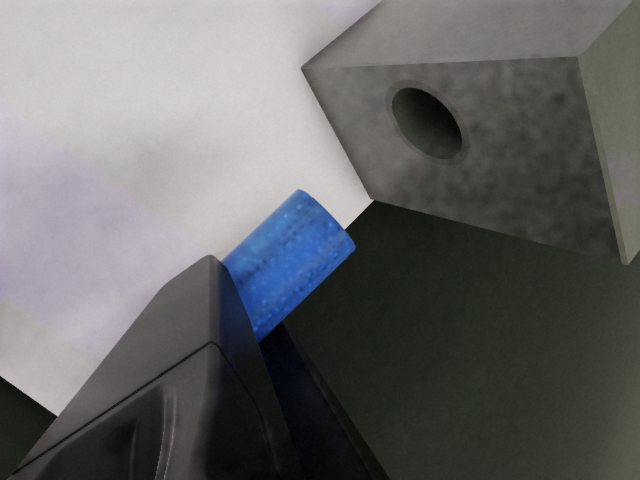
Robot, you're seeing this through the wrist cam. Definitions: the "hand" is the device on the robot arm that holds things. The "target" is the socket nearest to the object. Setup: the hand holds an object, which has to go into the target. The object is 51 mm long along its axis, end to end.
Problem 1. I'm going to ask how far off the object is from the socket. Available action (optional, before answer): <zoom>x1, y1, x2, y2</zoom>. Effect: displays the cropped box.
<zoom>230, 10, 560, 340</zoom>
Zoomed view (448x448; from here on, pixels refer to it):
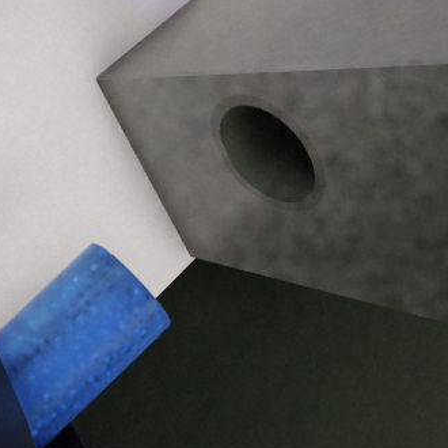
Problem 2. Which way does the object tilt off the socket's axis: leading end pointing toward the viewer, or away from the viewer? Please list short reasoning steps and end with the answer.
If it were straight, the object would be seen about 70° from end-on
It's seen about 83° from end-on
Its rear end leans 83 - 70 = 13° away from the viewer, so its leading end points toward the viewer
Answer: toward
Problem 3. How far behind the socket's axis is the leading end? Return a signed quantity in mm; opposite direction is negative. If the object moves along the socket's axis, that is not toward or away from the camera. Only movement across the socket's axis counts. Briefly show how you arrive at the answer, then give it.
Leading end at [134, 280], socket at [265, 156]
Gap along the axis ≈ 27.1 mm
Pushed straight in, it lands at [264, 154]
Its miss has a component of 0.3 px toward the viewer
Scale that way ≈ 4.15 px/mm
Offset = 0.3 / 4.15 = 0.1 mm
Answer: -0.1
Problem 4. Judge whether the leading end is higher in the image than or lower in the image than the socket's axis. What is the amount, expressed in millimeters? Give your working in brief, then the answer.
Leading end at [134, 280], socket at [265, 156]
Gap along the axis ≈ 27.1 mm
Pushed straight in, it lands at [264, 154]
Its miss has a component of 1.8 px toward the top of the picture
Scale that way ≈ 7.11 px/mm
Offset = 1.8 / 7.11 = 0.3 mm
Answer: 0.3 mm higher
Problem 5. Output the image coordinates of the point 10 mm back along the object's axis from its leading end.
[78, 334]
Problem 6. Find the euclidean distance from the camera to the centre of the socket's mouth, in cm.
10.5 cm
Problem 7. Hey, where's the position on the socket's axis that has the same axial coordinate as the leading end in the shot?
[135, 281]
